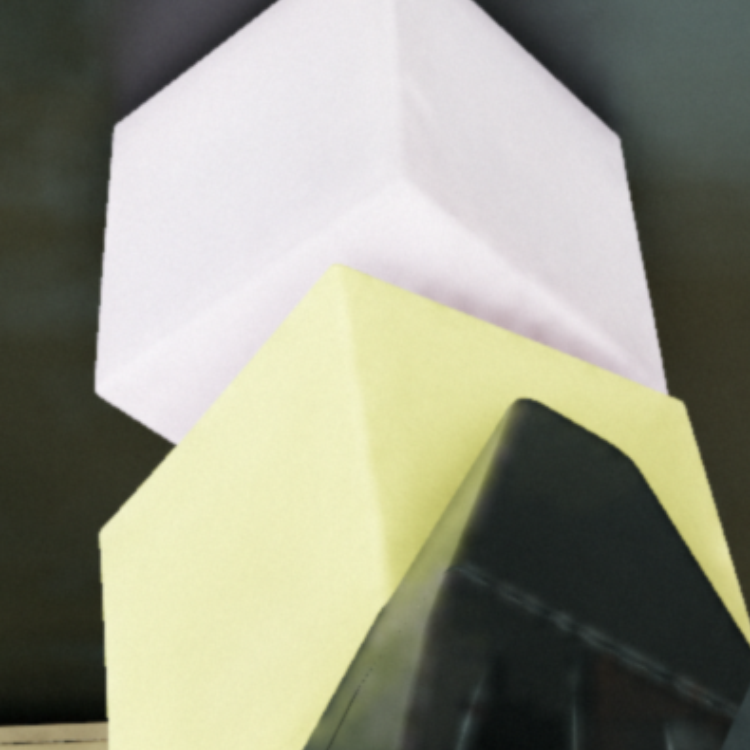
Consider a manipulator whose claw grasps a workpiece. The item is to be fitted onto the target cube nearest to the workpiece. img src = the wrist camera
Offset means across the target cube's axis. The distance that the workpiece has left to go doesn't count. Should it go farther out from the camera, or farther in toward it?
Farther out from the camera, 2.0 mm.

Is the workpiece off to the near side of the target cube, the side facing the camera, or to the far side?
near

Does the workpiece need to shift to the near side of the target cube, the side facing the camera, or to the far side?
far

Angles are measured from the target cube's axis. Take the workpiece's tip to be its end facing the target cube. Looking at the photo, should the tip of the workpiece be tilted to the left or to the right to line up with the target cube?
To the right.

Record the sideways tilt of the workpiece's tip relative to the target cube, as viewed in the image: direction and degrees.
Left, 5°

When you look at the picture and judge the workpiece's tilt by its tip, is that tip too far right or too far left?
The tip is too far left.

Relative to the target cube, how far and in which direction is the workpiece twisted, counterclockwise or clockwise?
It's twisted 13° counterclockwise.
